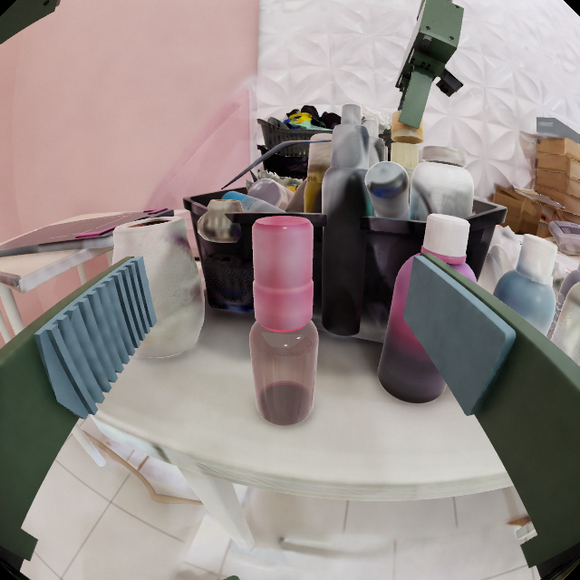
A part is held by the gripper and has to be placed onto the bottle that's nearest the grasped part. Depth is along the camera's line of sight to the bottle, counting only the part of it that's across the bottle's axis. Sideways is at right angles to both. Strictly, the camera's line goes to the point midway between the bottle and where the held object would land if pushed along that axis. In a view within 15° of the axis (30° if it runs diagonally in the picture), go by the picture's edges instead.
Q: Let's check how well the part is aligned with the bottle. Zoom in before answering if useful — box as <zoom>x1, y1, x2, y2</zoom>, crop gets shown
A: <zoom>370, 80, 470, 180</zoom>
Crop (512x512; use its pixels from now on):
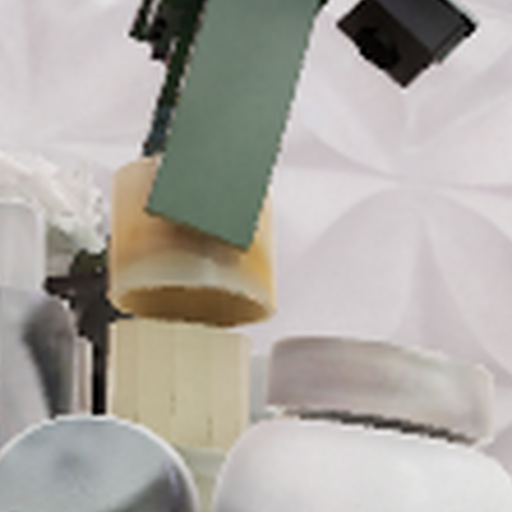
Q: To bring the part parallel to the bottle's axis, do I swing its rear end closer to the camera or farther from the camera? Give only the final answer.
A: Closer
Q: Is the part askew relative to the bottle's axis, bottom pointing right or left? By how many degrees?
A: Right, 1 degree
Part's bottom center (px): (192, 307)
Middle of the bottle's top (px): (180, 330)
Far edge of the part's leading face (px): (192, 327)
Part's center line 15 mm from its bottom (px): (192, 247)
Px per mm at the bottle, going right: 4.2
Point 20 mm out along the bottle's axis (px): (181, 250)
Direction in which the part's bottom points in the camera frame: [-0.03, 0.95, 0.30]
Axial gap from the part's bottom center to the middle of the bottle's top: 5 mm
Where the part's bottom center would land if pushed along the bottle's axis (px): (192, 329)
